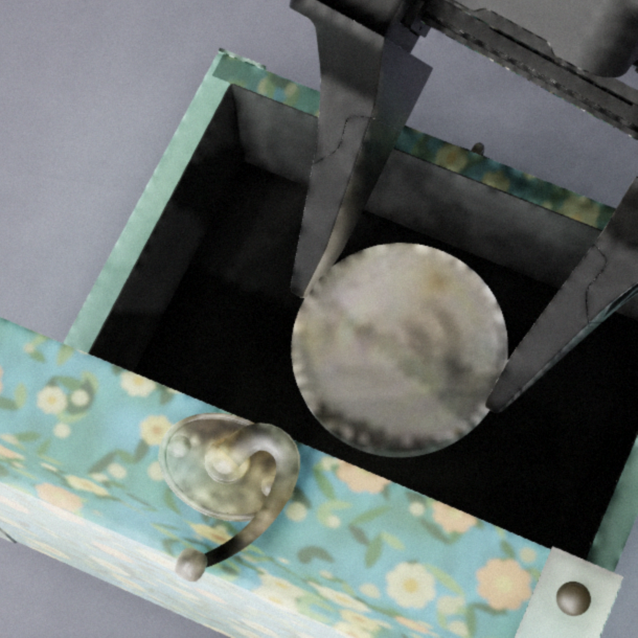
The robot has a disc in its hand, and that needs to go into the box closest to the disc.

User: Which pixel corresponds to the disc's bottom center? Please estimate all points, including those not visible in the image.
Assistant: (400, 353)
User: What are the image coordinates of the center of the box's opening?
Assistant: (387, 334)
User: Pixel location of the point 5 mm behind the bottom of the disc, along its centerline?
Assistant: (399, 348)
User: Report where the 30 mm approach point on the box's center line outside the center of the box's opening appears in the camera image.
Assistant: (387, 293)
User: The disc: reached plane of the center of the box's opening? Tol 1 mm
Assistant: no
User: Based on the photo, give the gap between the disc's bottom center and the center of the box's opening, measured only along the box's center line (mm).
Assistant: 8.4 mm
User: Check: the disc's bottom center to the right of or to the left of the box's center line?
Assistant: right
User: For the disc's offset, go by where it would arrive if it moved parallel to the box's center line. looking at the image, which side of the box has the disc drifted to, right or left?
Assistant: right
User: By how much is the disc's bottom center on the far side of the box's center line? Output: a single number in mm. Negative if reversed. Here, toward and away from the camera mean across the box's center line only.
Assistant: -8.5
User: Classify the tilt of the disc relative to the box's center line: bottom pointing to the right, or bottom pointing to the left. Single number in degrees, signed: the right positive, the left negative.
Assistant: 4
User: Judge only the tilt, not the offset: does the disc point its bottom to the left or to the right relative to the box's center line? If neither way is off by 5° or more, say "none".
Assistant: none
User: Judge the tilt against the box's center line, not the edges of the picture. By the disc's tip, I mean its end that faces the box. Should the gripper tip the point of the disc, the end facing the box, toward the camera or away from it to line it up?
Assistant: Toward the camera
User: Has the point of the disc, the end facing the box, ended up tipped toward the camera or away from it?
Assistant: Away from it
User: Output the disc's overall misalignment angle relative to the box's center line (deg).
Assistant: 6°
